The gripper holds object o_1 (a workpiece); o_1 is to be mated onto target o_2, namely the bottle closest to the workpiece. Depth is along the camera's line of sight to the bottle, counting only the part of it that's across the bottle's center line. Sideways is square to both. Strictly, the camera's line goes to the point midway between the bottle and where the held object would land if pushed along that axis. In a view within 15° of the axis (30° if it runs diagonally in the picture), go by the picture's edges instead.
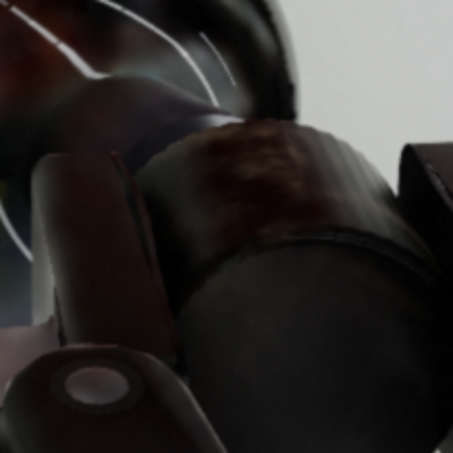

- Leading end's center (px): (250, 256)
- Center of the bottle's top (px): (197, 229)
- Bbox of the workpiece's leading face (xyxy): [96, 117, 403, 388]
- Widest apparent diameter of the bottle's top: 238 px
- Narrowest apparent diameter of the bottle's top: 204 px
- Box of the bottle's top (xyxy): [87, 114, 306, 340]
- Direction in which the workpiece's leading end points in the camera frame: [-0.03, -0.35, 0.94]
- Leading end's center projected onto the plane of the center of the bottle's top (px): (193, 213)
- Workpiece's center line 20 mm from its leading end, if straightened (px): (368, 347)
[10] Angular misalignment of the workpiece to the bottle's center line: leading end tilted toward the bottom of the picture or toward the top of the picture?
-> Up
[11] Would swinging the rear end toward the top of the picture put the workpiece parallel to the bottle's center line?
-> Yes
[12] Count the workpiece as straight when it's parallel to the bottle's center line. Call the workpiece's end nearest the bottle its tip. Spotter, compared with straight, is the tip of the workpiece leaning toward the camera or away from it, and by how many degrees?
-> Away from the camera, 7°
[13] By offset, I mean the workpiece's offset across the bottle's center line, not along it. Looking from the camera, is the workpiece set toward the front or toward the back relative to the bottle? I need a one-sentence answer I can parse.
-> It is set toward the front.
